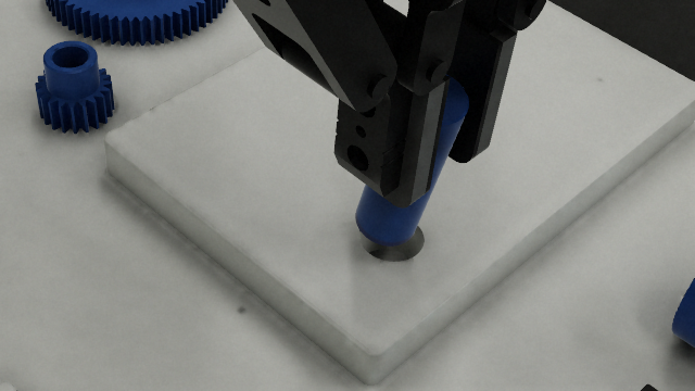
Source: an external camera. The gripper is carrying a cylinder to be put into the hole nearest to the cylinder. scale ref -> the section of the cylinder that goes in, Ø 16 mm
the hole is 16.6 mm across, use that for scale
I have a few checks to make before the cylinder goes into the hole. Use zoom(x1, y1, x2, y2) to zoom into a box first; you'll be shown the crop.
zoom(290, 190, 450, 350)
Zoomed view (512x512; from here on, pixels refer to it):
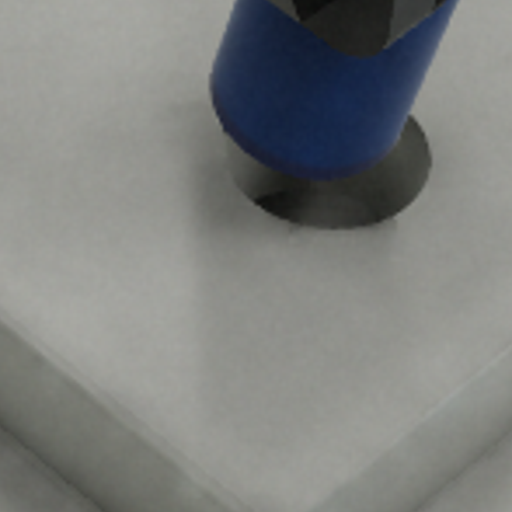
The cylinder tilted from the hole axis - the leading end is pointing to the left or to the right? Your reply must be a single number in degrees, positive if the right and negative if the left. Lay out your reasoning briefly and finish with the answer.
Leading end at (306,99)
10 mm back along its center line: (335,27)
If it were straight, that would be at (317,10)
The difference has a component of 19.6 px to the right
At about 12.87 px/mm, that's 19.6 / 12.87 = 1.5 mm
Its rear end leans asin(1.5 / 10) = 9° that way, so its leading end points to the left
=> -9
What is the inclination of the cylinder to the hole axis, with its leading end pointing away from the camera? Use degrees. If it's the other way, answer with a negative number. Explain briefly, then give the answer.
Leading end at (306,99)
10 mm back along its center line: (335,27)
If it were straight, that would be at (317,10)
The difference has a component of 12.9 px nearer to the camera
At about 8.98 px/mm, that's 12.9 / 8.98 = 1.4 mm
Its rear end leans asin(1.4 / 10) = 8° that way, so its leading end points further from the camera
=> +8
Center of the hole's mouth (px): (327,151)
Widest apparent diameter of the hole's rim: 205 px
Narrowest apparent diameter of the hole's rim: 148 px
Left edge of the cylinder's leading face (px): (208,77)
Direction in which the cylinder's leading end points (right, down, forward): [-0.20, 0.58, 0.79]
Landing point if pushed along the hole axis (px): (298,165)
